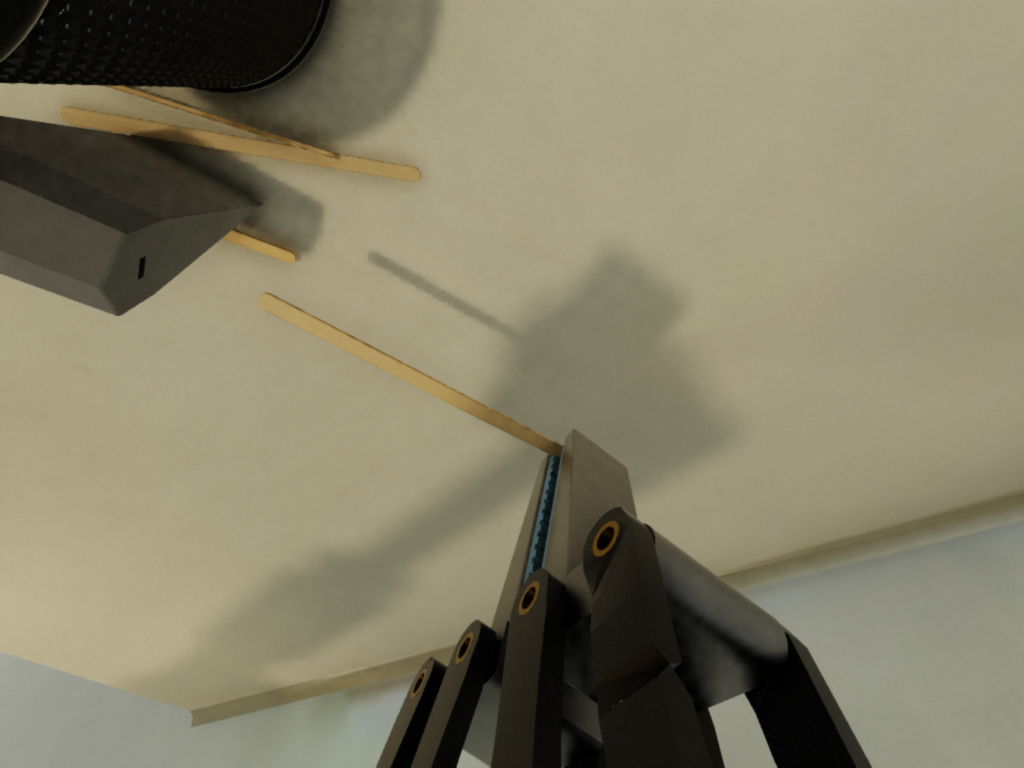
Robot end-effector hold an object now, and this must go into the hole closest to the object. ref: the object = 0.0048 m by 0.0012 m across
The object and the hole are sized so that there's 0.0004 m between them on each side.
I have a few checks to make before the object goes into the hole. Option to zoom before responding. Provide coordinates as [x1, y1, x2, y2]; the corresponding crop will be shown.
[70, 110, 440, 480]
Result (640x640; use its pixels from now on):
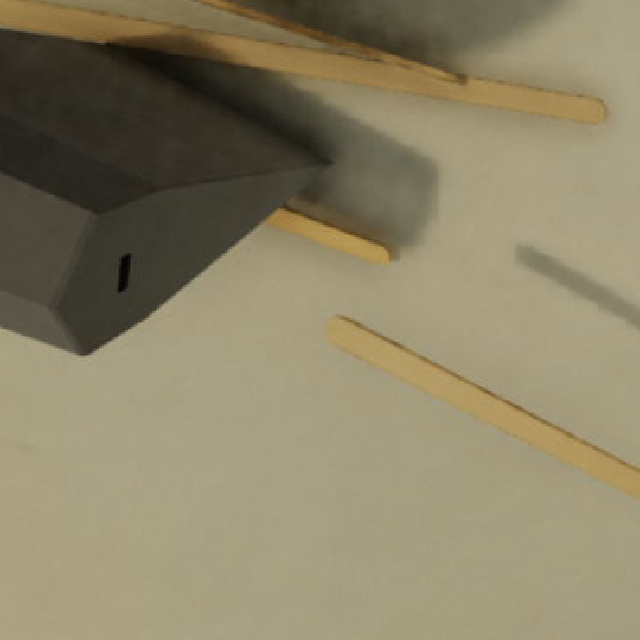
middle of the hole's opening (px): [124, 273]
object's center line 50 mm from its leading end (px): [622, 476]
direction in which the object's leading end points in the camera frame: [-0.83, -0.46, -0.32]
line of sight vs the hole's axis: 68°
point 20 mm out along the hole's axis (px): [291, 341]
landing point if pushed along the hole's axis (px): [151, 249]
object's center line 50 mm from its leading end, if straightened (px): [629, 453]
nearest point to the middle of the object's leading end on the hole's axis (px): [307, 348]
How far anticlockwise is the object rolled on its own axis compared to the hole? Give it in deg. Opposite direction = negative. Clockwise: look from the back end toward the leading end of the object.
-9
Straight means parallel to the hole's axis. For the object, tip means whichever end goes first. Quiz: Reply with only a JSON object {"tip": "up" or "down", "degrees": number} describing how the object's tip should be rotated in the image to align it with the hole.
{"tip": "down", "degrees": 5}
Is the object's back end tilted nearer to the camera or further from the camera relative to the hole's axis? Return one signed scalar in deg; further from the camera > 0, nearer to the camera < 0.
-3
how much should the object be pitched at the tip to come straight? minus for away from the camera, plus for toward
+3°
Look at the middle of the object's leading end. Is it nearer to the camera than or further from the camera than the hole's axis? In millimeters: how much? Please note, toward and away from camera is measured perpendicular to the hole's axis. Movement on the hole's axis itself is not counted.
further, 4 mm
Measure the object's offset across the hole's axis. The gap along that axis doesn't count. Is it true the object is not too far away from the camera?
No
